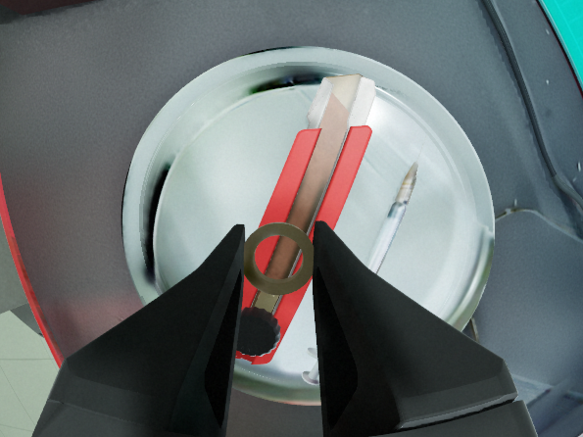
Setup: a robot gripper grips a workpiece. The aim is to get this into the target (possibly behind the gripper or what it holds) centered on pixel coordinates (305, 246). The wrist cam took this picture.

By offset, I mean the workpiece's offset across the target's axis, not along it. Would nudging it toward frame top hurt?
Yes
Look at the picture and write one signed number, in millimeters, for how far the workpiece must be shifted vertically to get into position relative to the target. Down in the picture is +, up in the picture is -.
+0.8 mm
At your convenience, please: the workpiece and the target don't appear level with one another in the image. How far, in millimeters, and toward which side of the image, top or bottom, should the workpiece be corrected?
Toward the bottom, 0.8 mm
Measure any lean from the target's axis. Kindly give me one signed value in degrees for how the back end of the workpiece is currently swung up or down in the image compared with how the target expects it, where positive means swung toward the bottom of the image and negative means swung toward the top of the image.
-7°
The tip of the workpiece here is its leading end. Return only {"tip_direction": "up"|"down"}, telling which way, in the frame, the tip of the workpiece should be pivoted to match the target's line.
{"tip_direction": "up"}
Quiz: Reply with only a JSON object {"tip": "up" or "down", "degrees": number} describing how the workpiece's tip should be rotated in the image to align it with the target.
{"tip": "up", "degrees": 7}
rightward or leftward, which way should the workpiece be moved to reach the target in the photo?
rightward
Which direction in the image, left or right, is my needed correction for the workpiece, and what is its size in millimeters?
Right, 8.6 mm
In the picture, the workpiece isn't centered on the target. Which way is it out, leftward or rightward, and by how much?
Leftward, 8.6 mm
